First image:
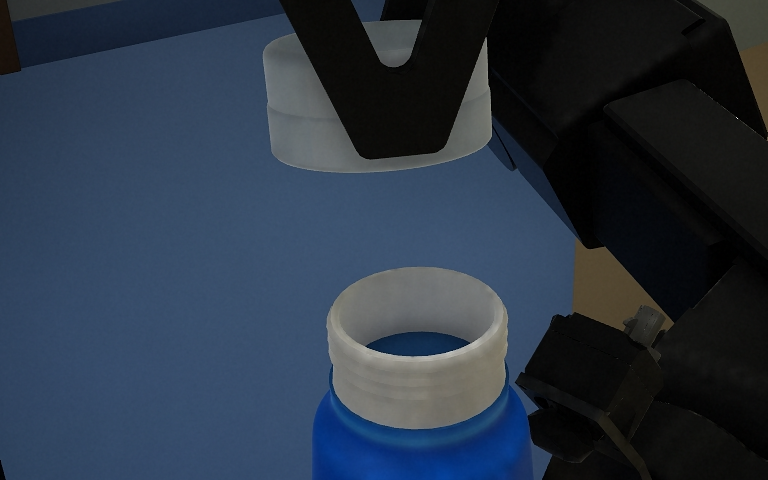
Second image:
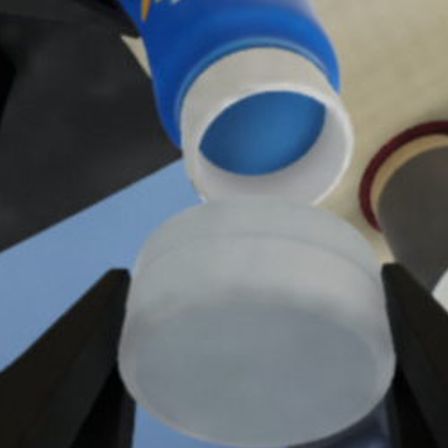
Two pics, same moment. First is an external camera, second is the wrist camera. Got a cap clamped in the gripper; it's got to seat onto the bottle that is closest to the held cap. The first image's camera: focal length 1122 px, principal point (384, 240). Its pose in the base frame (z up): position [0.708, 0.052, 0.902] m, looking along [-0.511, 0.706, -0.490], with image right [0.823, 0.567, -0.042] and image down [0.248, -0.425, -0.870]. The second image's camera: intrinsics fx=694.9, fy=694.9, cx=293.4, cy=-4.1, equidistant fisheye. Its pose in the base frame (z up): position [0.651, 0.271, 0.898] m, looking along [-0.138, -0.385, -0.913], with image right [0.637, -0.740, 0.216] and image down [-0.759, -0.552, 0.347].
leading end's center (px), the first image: (381, 143)
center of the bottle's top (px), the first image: (416, 310)
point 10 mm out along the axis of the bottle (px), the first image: (415, 266)
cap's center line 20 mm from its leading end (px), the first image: (373, 36)
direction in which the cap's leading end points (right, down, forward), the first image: [0.07, 0.94, 0.32]
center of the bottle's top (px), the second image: (271, 156)
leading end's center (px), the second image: (257, 288)
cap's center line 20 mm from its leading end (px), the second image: (256, 382)
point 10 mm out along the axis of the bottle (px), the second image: (281, 185)
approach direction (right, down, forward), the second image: [-0.22, -0.35, 0.91]
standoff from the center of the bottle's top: 32.1 mm
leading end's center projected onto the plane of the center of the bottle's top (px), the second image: (229, 179)
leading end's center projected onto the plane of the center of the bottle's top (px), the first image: (388, 289)

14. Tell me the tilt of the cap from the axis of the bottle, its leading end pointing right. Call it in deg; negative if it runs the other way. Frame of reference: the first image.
2

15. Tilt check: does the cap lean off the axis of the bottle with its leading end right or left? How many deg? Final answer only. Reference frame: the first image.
right, 2 deg

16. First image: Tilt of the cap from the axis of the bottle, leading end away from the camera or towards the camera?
towards

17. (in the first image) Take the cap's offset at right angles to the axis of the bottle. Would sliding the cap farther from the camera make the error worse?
Yes

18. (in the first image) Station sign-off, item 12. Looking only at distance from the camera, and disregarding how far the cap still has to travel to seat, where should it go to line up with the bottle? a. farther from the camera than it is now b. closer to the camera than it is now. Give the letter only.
b
